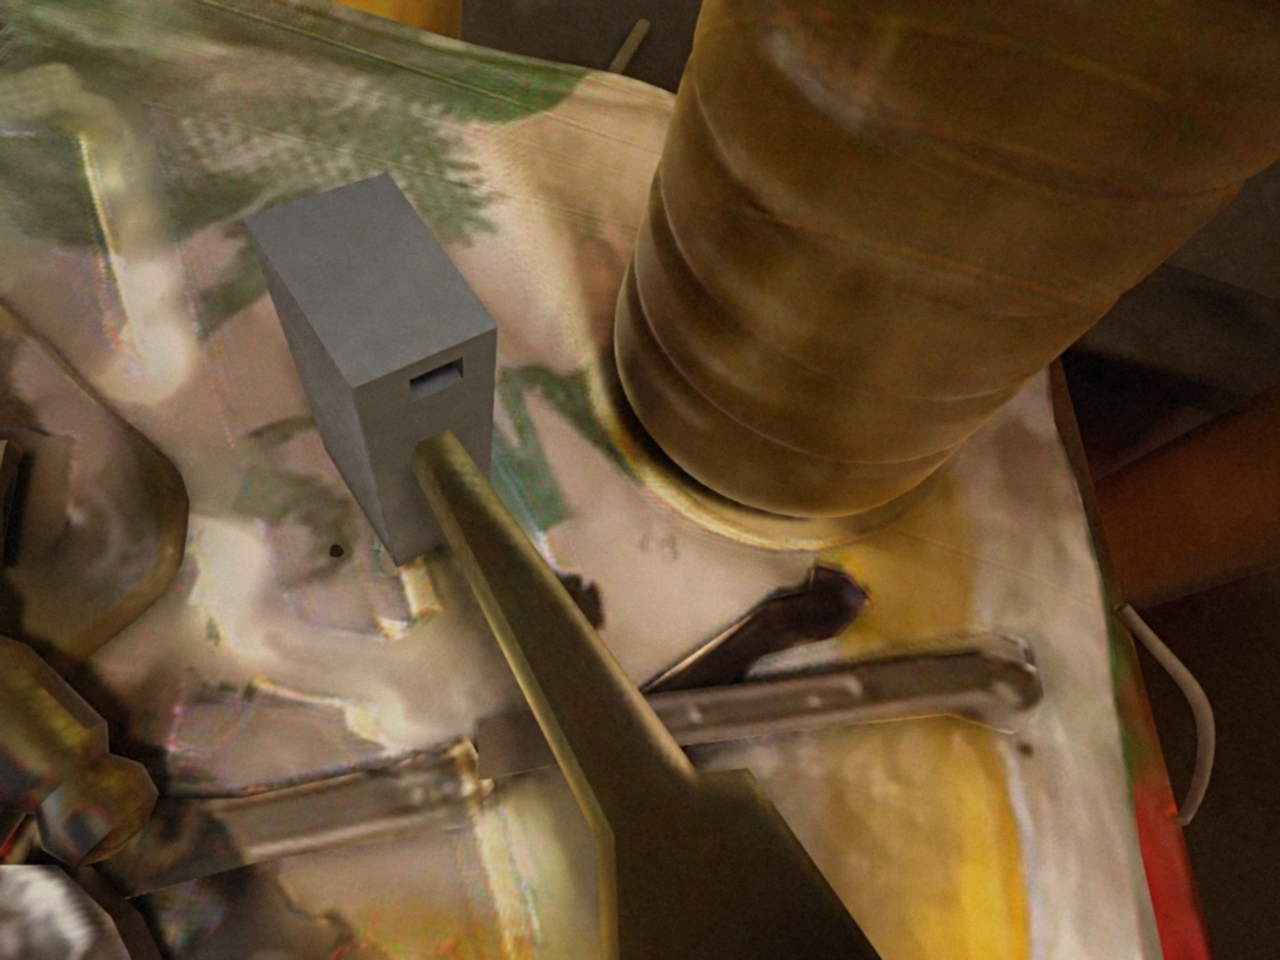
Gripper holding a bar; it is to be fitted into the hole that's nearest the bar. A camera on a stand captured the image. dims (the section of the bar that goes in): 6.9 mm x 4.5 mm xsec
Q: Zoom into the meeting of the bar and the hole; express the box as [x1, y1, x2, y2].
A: [130, 140, 590, 600]
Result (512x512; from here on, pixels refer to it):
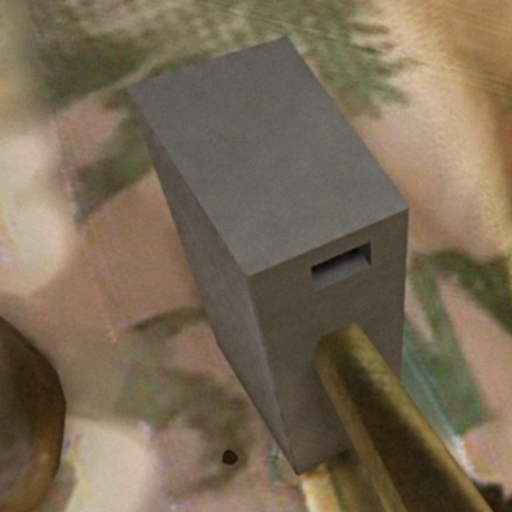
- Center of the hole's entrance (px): (342, 267)
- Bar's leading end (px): (333, 339)
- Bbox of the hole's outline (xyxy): [310, 241, 371, 292]
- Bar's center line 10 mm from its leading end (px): (377, 412)
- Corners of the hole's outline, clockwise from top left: (310, 267), (370, 241), (371, 266), (313, 292)
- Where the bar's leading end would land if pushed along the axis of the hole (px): (283, 262)
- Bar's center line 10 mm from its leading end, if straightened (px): (379, 410)
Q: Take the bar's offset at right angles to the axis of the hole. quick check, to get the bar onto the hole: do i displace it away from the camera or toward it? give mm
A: away from the camera, 7.6 mm
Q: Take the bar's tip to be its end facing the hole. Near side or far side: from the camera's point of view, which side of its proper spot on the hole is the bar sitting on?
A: Near side
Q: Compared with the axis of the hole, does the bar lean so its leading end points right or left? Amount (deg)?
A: Right, 2°
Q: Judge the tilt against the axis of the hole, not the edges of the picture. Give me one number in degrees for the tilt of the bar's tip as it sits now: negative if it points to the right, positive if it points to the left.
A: -2°
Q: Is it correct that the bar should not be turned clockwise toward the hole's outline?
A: Yes
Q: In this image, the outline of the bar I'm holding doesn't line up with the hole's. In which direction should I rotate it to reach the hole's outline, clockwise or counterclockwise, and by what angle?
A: Counterclockwise, 16°.
